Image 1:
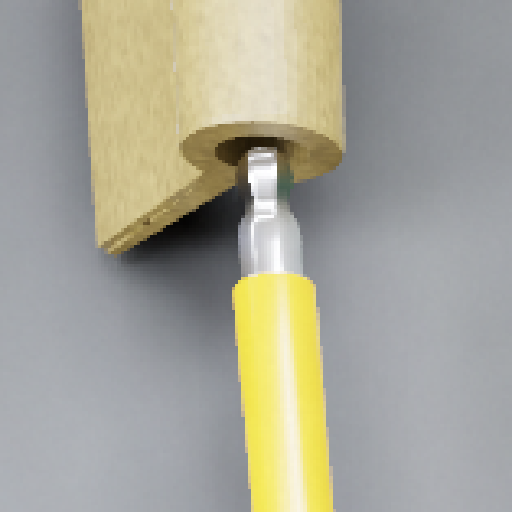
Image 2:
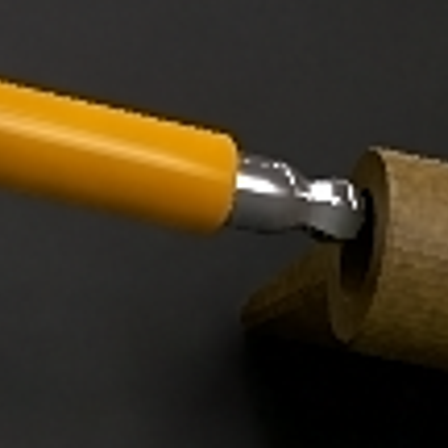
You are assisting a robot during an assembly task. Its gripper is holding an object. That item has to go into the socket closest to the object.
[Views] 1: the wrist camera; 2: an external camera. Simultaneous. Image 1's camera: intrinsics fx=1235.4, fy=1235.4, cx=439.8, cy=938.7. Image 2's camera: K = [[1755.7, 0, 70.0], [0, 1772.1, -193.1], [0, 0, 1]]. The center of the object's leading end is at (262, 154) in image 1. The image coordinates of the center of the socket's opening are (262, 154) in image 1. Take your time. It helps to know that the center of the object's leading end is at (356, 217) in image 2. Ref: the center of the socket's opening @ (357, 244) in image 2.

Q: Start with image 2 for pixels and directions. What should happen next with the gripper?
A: Swing the object's rear end 5° to the far side, pivoting on its leading end. Shift the object 2.0 mm toward the bottom of the picture and 2.2 mm to the far side. Then push it straight in.
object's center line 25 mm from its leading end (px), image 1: (287, 442)
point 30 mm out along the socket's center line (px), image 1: (275, 494)
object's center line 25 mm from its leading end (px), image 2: (51, 147)
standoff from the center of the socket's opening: 1.0 mm
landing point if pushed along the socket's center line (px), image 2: (369, 219)
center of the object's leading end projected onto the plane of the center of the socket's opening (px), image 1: (261, 141)

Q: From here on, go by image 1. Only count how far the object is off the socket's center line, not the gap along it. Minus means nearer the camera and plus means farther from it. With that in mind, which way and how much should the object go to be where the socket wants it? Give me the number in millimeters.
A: +3.0 mm

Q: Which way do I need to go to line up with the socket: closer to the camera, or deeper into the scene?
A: Deeper into the scene.
